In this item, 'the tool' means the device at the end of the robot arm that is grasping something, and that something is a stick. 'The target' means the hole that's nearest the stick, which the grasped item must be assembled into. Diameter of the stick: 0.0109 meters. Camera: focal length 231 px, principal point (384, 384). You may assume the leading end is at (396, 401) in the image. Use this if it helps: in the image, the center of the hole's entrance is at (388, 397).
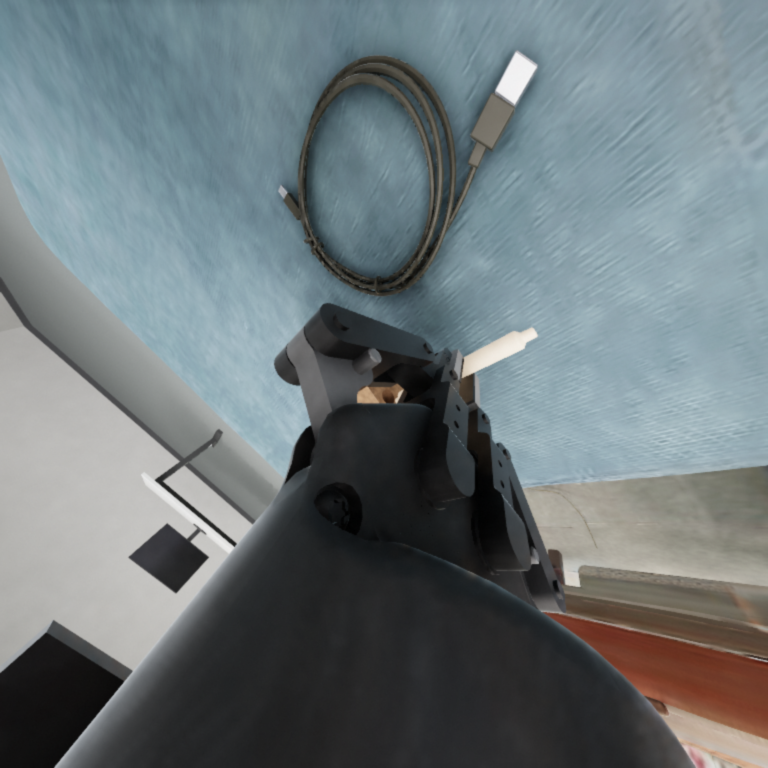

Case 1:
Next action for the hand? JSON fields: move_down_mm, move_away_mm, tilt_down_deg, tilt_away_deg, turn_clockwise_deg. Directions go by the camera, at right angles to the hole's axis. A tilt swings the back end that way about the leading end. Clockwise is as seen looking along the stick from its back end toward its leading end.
{"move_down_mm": -5.8, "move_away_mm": -3.0, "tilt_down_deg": 0, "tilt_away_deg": -3, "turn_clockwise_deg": 0}
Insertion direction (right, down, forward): [-0.65, 0.40, 0.65]
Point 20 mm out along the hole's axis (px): (406, 387)
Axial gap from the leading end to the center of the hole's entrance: 3 mm
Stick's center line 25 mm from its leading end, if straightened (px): (420, 389)
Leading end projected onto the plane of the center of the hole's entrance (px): (394, 402)
